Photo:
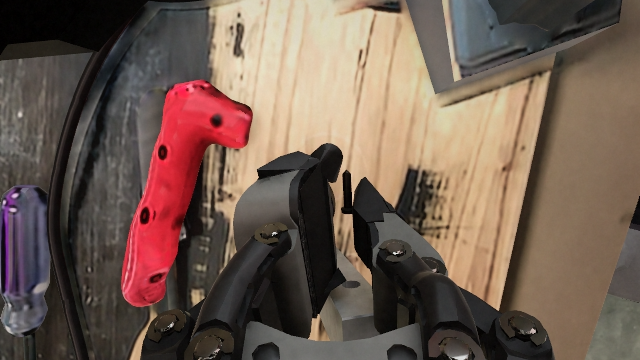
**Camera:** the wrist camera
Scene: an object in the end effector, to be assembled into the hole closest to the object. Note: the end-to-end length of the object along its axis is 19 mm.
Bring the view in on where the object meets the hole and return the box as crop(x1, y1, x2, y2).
crop(240, 150, 430, 340)
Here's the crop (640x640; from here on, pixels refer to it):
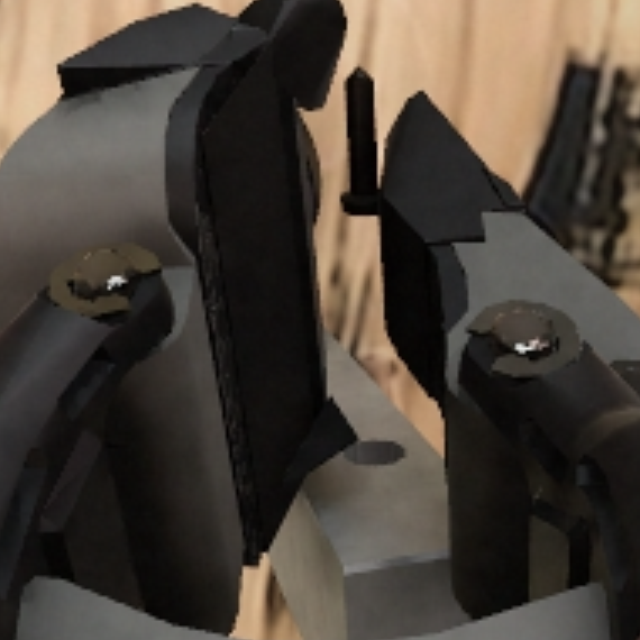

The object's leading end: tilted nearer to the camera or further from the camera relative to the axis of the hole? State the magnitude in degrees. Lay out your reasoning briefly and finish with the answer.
If it were straight, the object would be seen about 79° from end-on
It's seen about 70° from end-on
Its back end leans 79 - 70 = 9° nearer to the camera, so its leading end points further from the camera
Answer: 9° further
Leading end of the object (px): (365, 210)
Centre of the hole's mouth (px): (374, 452)
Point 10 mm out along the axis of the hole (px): (370, 378)
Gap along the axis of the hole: 32.0 mm
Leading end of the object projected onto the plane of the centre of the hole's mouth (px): (379, 452)
